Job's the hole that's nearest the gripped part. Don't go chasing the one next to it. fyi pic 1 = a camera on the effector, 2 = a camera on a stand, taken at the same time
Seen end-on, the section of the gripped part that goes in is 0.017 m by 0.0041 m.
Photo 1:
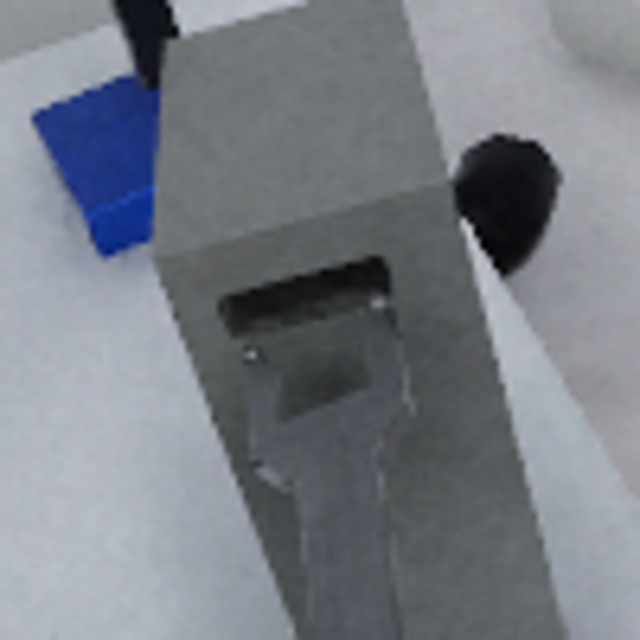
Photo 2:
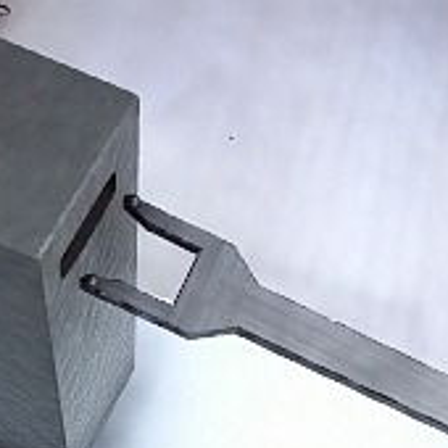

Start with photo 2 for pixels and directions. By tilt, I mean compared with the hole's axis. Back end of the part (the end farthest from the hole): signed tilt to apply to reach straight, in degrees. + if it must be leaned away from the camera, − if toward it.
-5°
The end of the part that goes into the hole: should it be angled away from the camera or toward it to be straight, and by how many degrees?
Away from the camera, 5°
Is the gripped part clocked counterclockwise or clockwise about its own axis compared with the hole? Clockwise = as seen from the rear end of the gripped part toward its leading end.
counterclockwise
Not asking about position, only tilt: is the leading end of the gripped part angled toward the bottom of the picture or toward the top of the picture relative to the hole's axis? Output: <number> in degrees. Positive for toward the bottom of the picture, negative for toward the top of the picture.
-3
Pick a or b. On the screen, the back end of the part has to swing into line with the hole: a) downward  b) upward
b
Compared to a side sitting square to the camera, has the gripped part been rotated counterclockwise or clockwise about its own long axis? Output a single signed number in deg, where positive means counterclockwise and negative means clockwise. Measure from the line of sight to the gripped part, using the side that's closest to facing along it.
-23
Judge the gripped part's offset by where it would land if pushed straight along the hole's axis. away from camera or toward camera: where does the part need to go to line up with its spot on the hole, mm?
toward camera, 2 mm
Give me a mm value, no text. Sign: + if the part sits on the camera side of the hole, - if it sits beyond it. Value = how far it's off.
-2
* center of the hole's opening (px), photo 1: (306, 298)
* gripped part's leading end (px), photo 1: (315, 325)
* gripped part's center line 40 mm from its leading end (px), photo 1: (353, 599)
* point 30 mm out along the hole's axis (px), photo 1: (322, 468)
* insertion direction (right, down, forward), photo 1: [-0.09, -0.58, 0.81]
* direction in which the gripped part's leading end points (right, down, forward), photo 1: [-0.11, -0.65, 0.75]
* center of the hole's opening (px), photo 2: (88, 226)
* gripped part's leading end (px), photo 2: (102, 238)
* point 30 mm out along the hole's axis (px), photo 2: (275, 304)
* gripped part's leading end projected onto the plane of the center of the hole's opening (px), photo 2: (90, 233)
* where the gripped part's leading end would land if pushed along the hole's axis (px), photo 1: (314, 315)
